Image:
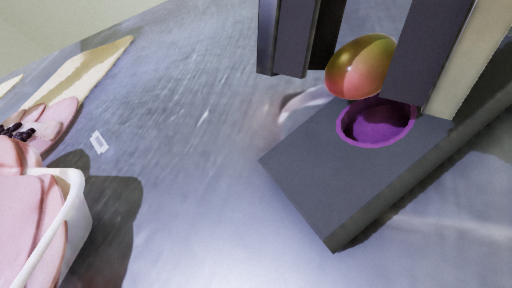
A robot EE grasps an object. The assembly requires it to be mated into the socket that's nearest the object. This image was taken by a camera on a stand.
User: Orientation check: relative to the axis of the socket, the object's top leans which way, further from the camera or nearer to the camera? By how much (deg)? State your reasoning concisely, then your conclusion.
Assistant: Lower end at (362, 74)
10 mm back along its center line: (358, 44)
If it were straight, that would be at (358, 42)
The difference has a component of 1.5 px nearer to the camera
At about 2.47 px/mm, that's 1.5 / 2.47 = 0.6 mm
Its top leans asin(0.6 / 10) = 3° that way, so its lower end points further from the camera
So: Nearer, 3°
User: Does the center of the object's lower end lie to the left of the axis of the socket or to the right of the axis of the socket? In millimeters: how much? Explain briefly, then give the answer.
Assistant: Lower end at (362, 74), socket at (374, 116)
Gap along the axis ≈ 18.0 mm
Pushed straight in, it lands at (367, 116)
Its miss has a component of 7.5 px to the left
Scale that way ≈ 3.41 px/mm
Offset = 7.5 / 3.41 = 2.2 mm
So: Left, 2.2 mm
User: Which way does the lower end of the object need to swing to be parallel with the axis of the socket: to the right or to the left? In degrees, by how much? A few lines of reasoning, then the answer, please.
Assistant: Lower end at (362, 74)
10 mm back along its center line: (358, 44)
If it were straight, that would be at (358, 42)
The difference has a component of 0.8 px to the left
At about 4.59 px/mm, that's 0.8 / 4.59 = 0.2 mm
Its top leans asin(0.2 / 10) = 1° that way, so its lower end points to the right
So: Left, 1°
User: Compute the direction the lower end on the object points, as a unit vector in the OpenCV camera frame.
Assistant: [0.44, 0.50, 0.74]
